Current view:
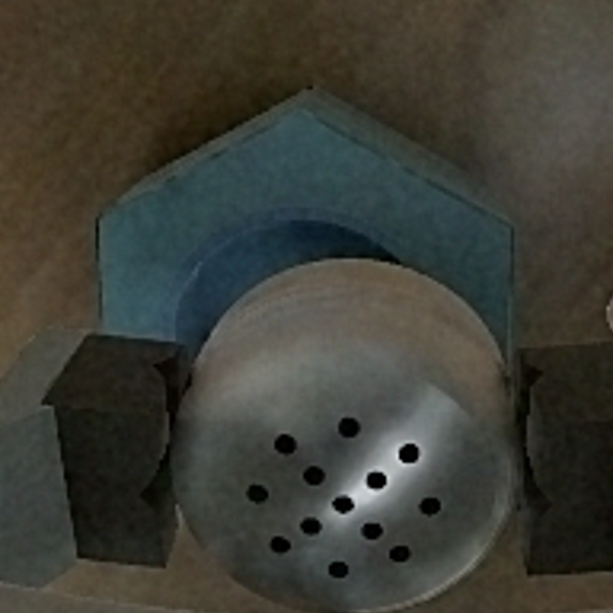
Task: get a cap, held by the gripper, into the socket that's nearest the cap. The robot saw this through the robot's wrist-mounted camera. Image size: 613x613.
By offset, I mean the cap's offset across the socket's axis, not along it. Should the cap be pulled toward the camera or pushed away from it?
pushed

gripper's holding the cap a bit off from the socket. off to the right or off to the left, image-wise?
to the right

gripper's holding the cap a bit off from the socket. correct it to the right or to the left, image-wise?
to the left

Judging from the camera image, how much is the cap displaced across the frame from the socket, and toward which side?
7 mm toward the right

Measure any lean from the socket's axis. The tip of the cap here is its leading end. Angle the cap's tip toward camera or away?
toward
